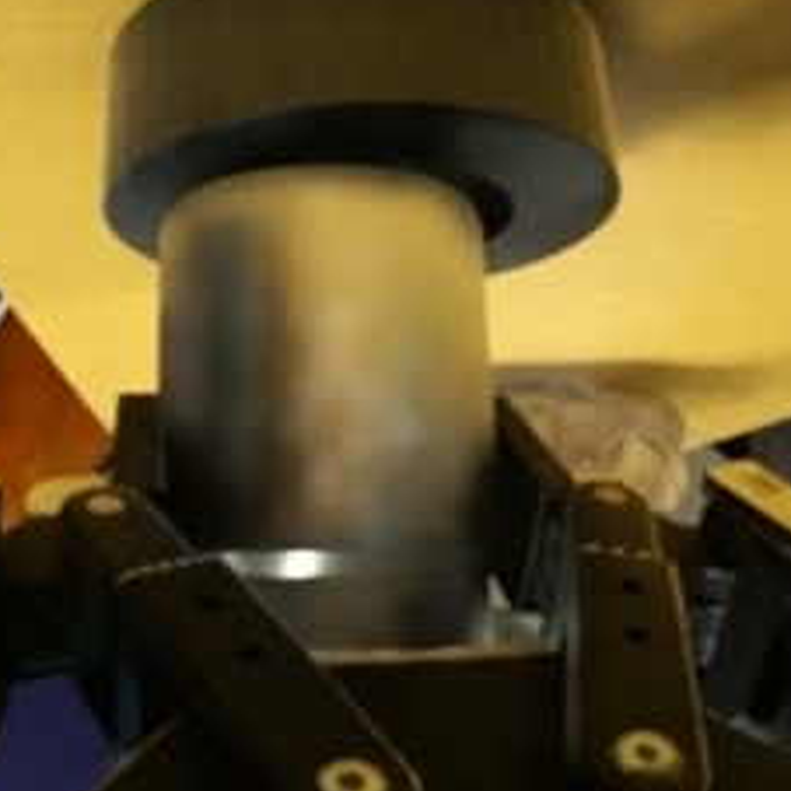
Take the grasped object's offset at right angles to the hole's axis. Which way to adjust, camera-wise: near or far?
Far.
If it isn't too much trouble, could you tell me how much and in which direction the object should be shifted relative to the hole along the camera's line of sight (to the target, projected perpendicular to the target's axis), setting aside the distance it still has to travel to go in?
15.6 mm away from the camera
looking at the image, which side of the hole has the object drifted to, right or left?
left
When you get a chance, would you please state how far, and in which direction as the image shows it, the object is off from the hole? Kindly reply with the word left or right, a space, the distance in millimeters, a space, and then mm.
left 7.4 mm
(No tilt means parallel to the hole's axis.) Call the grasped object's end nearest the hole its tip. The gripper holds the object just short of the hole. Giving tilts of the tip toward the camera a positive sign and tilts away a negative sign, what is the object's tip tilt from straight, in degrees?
+5°
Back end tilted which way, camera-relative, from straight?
Away from the camera.
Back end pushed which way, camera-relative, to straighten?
Toward the camera.
